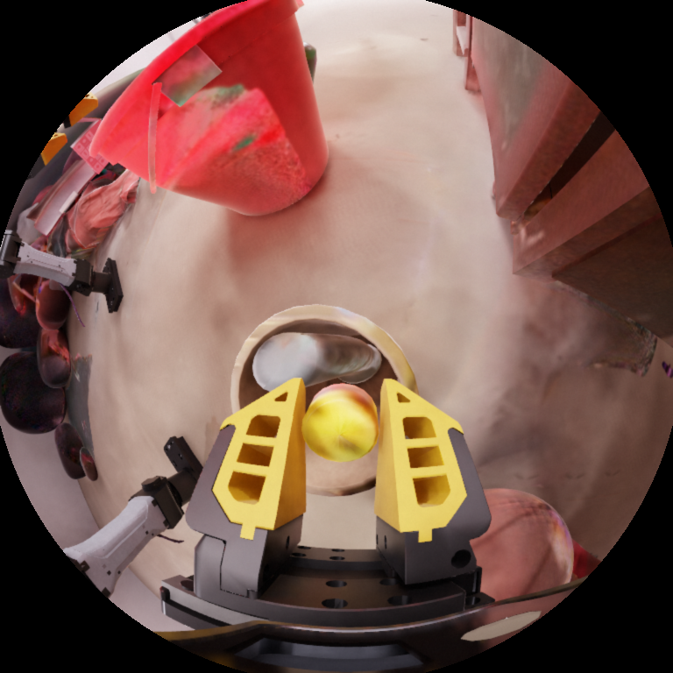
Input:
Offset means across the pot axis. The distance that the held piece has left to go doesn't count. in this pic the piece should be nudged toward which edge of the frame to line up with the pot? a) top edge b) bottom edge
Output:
b

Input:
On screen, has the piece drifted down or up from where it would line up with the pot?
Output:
Up

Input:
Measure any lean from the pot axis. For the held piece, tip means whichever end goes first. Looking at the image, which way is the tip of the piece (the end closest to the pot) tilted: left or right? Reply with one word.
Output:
left

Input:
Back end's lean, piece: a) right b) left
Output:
a

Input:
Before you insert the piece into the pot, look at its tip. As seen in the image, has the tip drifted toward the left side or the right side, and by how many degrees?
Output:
The left side, 10 degrees

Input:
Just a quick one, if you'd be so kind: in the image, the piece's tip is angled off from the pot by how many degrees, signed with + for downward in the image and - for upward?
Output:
-8°

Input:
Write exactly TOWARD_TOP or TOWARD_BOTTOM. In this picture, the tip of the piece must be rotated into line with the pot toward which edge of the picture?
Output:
TOWARD_BOTTOM

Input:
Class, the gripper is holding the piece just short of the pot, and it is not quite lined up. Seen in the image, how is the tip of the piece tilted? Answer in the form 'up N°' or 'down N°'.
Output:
up 8°

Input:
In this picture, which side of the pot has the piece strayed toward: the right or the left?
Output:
It has strayed toward the right.

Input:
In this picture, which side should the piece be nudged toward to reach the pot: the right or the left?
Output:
It should be nudged toward the left.

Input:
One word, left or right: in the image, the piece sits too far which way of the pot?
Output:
right
